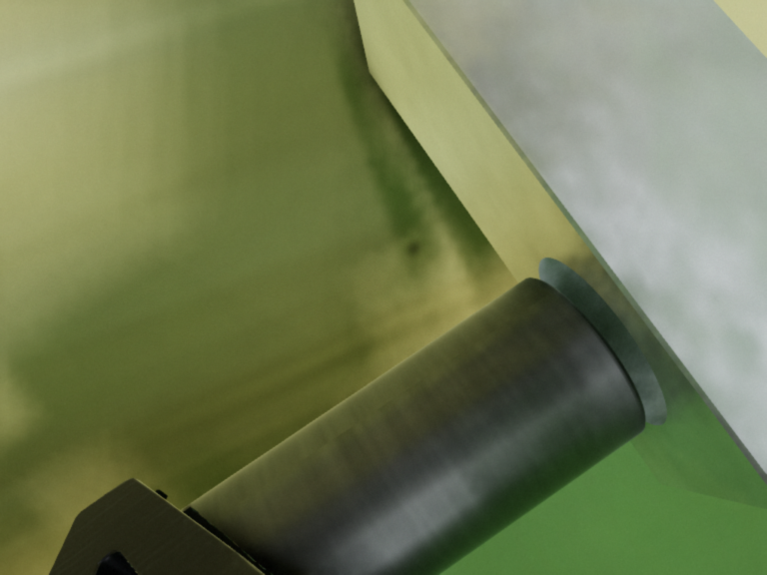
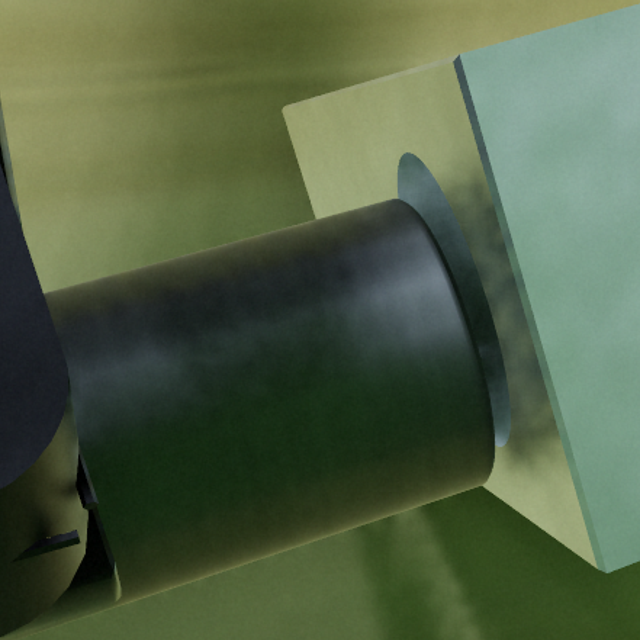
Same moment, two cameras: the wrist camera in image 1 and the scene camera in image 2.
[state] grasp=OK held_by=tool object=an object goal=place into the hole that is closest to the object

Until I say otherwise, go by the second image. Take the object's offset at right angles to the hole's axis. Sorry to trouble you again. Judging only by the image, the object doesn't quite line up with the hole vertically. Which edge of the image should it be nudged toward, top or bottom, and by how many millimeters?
Top, 3.7 mm
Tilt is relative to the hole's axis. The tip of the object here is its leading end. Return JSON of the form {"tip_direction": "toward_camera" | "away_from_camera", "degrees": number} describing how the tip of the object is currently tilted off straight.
{"tip_direction": "away_from_camera", "degrees": 2}
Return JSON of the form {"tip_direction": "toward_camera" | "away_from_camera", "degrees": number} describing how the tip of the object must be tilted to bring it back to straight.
{"tip_direction": "toward_camera", "degrees": 2}
